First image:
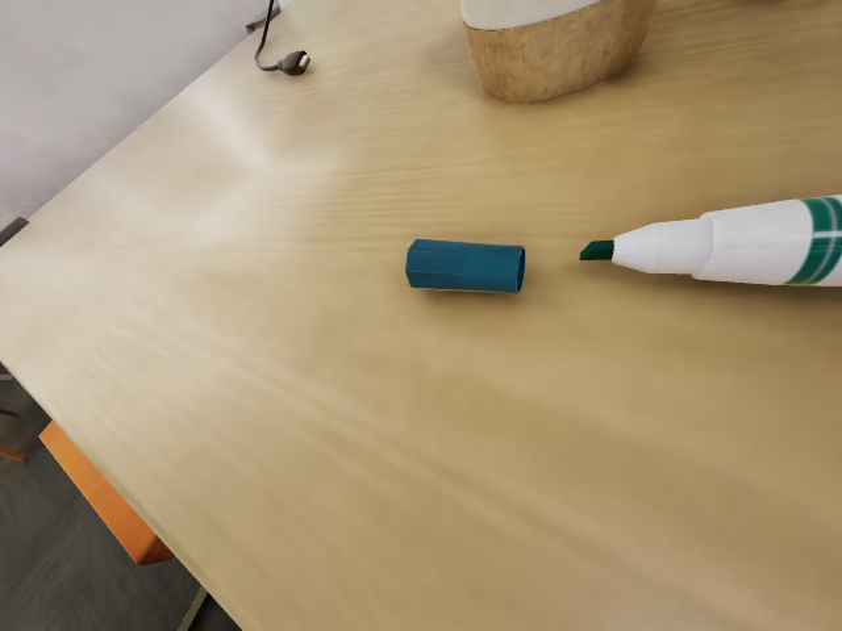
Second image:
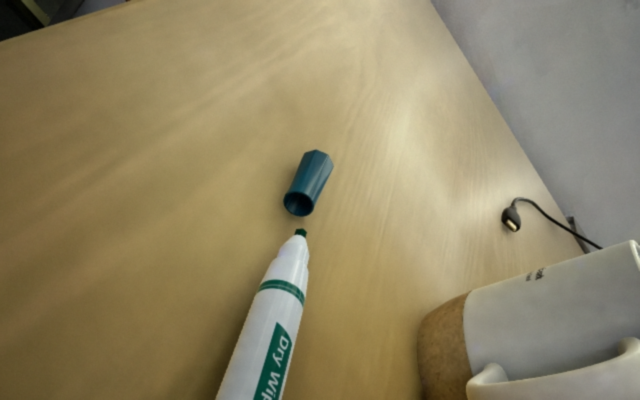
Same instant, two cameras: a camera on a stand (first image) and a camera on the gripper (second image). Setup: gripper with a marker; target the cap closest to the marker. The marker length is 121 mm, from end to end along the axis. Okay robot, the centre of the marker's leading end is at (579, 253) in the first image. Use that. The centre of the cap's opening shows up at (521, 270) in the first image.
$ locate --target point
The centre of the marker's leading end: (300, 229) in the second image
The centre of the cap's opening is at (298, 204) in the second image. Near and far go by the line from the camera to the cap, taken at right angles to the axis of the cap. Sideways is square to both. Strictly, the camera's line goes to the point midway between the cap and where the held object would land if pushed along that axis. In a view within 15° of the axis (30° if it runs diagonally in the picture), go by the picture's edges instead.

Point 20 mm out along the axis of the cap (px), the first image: (599, 274)
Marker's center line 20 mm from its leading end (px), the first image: (673, 250)
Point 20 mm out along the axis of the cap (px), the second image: (285, 232)
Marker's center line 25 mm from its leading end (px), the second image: (287, 271)
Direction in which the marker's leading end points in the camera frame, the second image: [0.17, -0.60, 0.78]
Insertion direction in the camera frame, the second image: [0.24, -0.58, 0.78]
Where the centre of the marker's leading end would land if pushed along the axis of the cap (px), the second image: (309, 208)
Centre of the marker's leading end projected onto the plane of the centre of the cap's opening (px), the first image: (523, 251)
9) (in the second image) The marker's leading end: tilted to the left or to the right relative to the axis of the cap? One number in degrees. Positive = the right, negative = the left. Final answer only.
-4
